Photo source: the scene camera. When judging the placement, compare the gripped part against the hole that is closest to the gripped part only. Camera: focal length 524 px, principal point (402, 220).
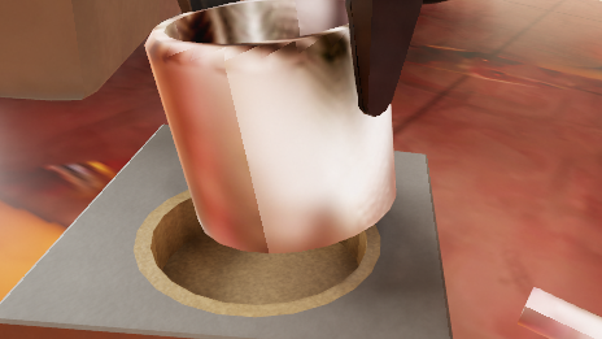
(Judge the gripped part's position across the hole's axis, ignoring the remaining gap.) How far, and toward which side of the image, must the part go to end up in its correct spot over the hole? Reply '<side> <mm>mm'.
left 9mm
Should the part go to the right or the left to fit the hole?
It should go to the left.
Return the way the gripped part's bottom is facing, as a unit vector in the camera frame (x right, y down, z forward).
[0.05, 0.84, 0.54]
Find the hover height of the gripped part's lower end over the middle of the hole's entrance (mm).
7 mm
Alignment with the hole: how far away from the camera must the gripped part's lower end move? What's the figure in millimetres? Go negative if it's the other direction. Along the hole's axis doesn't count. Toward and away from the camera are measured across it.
-8
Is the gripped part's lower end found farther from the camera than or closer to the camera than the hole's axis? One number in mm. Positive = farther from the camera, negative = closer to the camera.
8
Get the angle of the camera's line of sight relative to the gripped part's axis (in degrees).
61°
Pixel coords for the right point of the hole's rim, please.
(367, 234)
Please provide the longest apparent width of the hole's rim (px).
217 px
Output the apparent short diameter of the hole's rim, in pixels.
122 px
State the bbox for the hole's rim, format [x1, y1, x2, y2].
[150, 182, 366, 305]
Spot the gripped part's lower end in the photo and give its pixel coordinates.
(299, 195)
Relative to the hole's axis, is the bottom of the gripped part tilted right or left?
right
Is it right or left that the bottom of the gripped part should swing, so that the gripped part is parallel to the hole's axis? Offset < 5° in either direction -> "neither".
left
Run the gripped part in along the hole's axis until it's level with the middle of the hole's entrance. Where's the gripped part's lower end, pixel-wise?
(298, 218)
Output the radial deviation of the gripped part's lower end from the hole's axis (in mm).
12 mm
